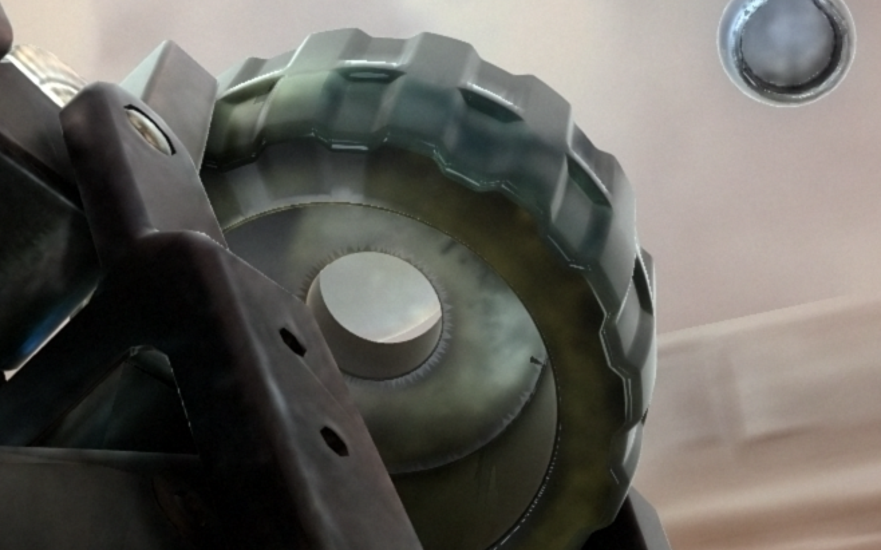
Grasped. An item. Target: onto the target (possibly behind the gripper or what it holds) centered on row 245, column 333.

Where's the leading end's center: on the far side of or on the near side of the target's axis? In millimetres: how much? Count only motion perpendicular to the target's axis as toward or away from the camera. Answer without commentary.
0.8 mm to the far side
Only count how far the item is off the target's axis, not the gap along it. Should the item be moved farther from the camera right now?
No
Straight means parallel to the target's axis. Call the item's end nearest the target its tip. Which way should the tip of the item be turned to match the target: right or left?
Left
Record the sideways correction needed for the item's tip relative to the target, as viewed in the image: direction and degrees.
Left, 4°
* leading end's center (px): [385, 279]
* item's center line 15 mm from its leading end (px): [366, 337]
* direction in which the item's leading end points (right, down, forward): [0.16, -0.26, 0.95]
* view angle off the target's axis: 19°
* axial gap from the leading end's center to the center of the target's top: 5.8 mm
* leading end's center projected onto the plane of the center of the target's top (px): [387, 263]
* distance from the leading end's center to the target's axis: 6.8 mm
